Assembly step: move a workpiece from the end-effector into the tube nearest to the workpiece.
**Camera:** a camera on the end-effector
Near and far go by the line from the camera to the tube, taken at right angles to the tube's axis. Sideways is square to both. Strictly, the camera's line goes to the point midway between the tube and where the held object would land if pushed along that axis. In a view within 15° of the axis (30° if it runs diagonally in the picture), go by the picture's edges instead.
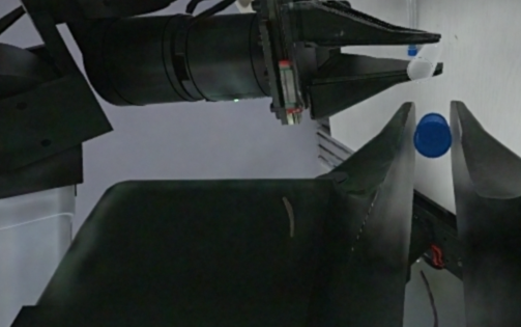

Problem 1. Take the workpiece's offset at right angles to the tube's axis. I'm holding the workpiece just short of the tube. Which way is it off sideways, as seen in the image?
Right.
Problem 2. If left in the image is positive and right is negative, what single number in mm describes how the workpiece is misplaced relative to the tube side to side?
-13.6 mm
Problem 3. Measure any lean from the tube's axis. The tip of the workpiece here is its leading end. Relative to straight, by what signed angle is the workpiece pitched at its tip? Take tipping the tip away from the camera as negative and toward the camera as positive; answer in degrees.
-5°
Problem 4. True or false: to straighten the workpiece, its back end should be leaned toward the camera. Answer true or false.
false
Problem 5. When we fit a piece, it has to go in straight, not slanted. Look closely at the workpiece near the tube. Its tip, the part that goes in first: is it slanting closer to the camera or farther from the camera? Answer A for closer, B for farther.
B
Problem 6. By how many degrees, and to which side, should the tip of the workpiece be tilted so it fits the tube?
3° to the right
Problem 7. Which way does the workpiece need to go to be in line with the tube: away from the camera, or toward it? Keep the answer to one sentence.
It needs to go toward the camera.
